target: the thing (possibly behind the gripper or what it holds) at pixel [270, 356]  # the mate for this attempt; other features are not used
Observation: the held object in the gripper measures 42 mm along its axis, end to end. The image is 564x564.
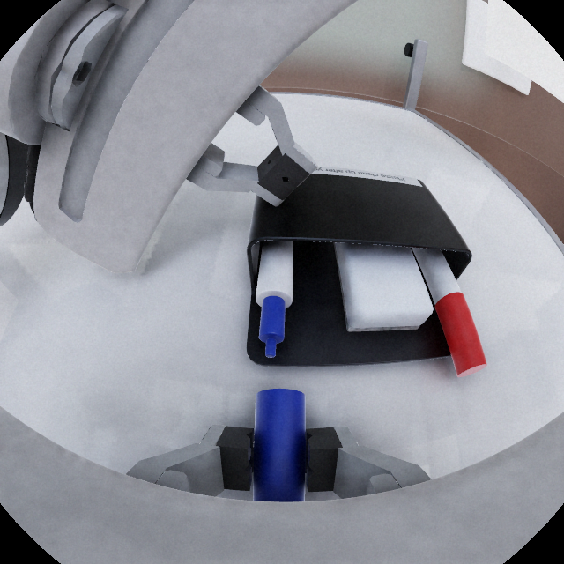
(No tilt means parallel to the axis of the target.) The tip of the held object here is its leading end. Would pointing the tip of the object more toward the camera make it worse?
No
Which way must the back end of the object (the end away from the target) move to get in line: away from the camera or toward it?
Away from the camera
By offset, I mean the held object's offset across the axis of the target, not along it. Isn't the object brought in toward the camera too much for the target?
Yes
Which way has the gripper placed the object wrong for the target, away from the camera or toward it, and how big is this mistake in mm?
Toward the camera, 2.1 mm.
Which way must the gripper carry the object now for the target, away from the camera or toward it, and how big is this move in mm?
Away from the camera, 2.1 mm.
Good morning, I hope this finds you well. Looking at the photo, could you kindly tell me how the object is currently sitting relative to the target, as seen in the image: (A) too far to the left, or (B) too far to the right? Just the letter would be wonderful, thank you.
B
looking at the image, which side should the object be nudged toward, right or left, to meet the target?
left
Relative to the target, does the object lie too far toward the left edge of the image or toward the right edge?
It lies too far toward the right edge.
